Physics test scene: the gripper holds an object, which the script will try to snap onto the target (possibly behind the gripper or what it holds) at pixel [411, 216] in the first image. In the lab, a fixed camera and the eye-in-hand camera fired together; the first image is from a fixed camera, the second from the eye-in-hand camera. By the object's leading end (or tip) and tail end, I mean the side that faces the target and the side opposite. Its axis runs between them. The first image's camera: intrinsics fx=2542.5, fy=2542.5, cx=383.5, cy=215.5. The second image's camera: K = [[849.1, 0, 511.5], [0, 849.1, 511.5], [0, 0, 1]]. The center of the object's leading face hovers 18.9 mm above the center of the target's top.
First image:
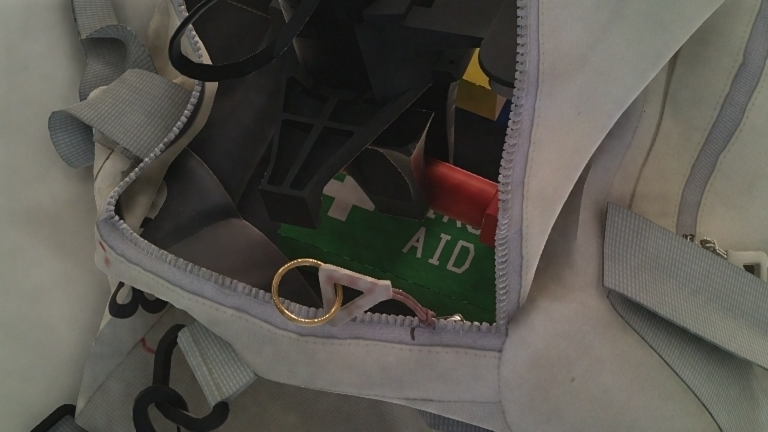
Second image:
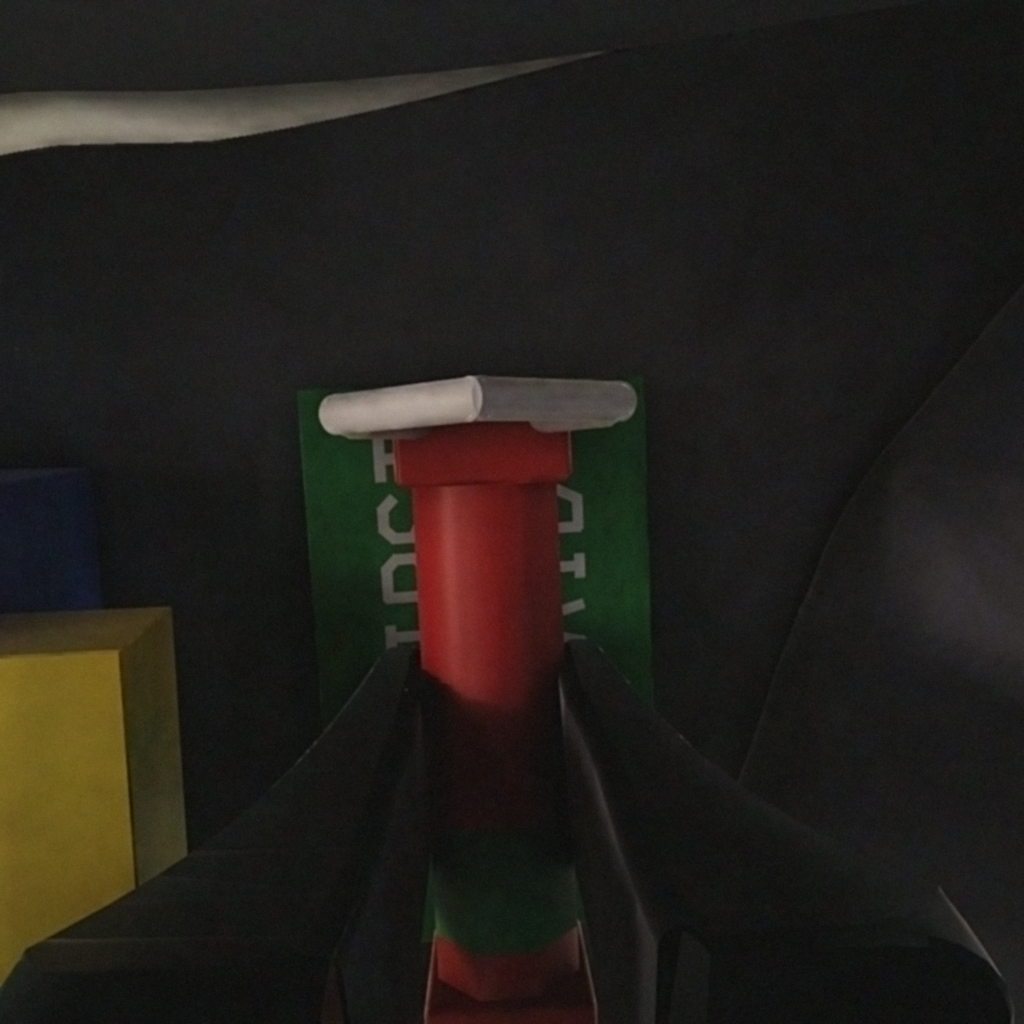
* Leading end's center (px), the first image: [413, 192]
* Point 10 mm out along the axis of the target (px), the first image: [411, 204]
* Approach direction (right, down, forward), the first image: [0.01, 0.50, 0.87]
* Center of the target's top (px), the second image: [489, 669]
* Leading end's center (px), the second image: [496, 702]
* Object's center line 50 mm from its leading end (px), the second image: [500, 846]
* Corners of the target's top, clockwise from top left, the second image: [293, 388], [646, 373], [661, 914], [337, 956]
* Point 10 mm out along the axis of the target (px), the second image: [496, 687]
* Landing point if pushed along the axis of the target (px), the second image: [483, 665]
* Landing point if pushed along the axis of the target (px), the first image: [413, 214]

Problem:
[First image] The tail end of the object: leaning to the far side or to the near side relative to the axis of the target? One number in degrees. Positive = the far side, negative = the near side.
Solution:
+4

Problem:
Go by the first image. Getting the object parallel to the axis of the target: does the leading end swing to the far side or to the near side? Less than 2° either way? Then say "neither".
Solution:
Far side

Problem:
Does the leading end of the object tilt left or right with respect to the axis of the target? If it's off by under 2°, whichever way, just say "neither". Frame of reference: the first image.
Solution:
Left

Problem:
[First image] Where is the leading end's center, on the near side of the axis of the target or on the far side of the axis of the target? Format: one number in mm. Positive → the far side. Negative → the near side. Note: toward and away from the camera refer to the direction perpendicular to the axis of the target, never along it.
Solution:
+0.7

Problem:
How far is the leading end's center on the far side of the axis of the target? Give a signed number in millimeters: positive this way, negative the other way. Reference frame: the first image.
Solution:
+0.7

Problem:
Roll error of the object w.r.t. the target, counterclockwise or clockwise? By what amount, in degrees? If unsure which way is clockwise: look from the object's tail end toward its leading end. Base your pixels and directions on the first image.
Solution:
0°

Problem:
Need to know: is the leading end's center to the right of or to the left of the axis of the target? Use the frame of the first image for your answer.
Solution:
Right
